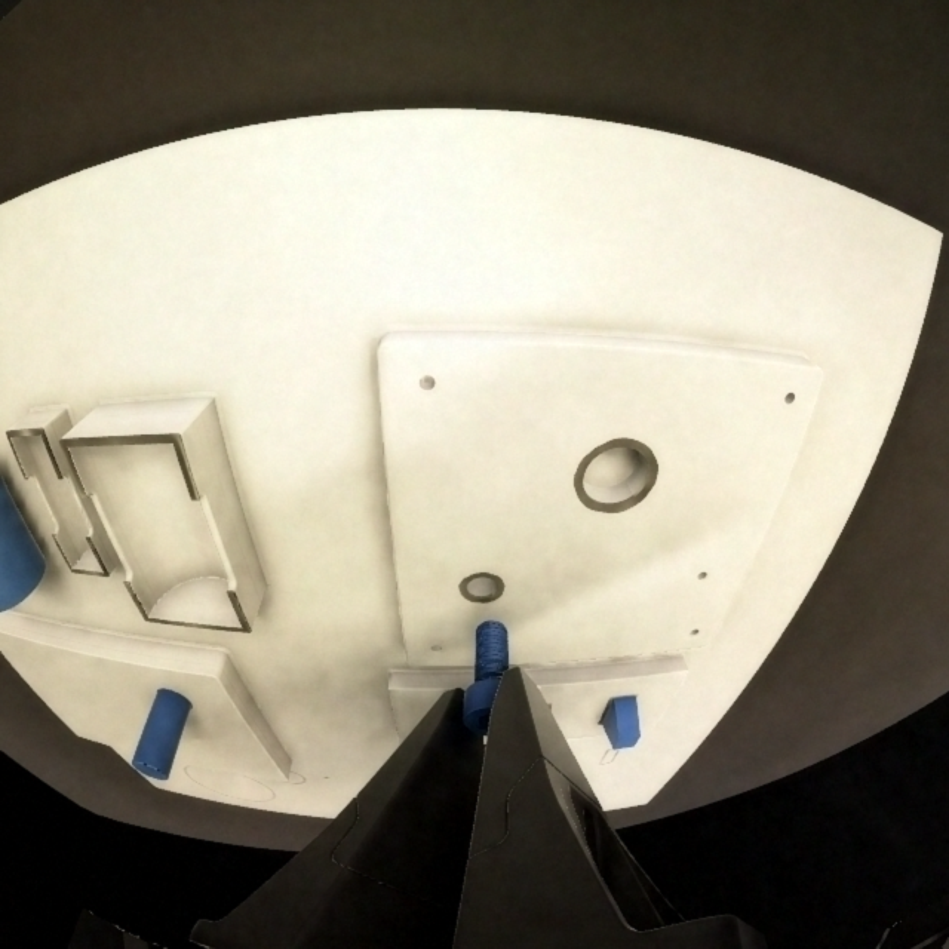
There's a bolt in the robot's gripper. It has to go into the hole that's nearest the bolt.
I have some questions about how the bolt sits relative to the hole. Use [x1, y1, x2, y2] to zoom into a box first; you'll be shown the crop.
[330, 480, 580, 730]
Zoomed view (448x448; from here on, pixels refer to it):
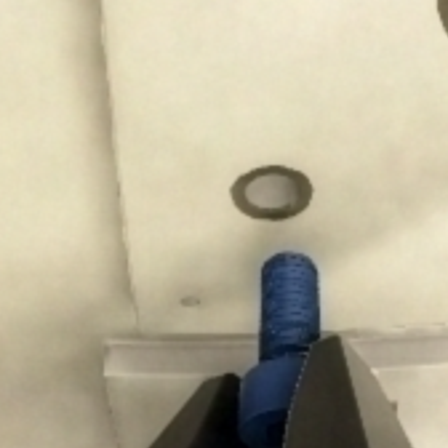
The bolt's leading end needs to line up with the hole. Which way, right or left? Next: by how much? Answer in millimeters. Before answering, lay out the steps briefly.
Leading end at (289, 271), hole at (272, 193)
Gap along the axis ≈ 15.8 mm
Pushed straight in, it lands at (282, 192)
Its miss has a component of 10.5 px right
Scale that way ≈ 6.38 px/mm
Offset = 10.5 / 6.38 = 1.6 mm
Answer: Left, 1.6 mm
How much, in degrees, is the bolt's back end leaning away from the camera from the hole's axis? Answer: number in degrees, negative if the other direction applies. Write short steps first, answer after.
Leading end at (289, 271)
20 mm back along its center line: (290, 383)
If it were straight, that would be at (300, 388)
The difference has a component of 6.1 px towards the camera
At about 3.83 px/mm, that's 6.1 / 3.83 = 1.6 mm
Its back end leans asin(1.6 / 20) = 5° that way, so its leading end points away from the camera
Answer: -5
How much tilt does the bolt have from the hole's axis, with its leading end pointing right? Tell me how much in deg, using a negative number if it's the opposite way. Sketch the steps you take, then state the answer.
Leading end at (289, 271)
20 mm back along its center line: (290, 383)
If it were straight, that would be at (300, 388)
The difference has a component of 9.3 px left
At about 7.79 px/mm, that's 9.3 / 7.79 = 1.2 mm
Its back end leans asin(1.2 / 20) = 3° that way, so its leading end points right
Answer: +3
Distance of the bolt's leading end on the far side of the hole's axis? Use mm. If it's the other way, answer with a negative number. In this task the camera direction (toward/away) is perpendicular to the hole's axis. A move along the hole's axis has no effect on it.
-0.1
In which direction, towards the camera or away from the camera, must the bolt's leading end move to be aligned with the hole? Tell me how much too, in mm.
Away, 0.1 mm
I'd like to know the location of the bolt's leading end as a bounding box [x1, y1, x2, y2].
[261, 251, 318, 289]
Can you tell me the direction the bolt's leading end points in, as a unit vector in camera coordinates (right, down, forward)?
[0.02, -0.49, 0.87]
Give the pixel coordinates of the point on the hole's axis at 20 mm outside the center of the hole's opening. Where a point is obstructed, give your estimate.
(280, 295)
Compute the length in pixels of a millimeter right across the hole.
6.4
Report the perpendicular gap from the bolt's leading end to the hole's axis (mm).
1.7 mm
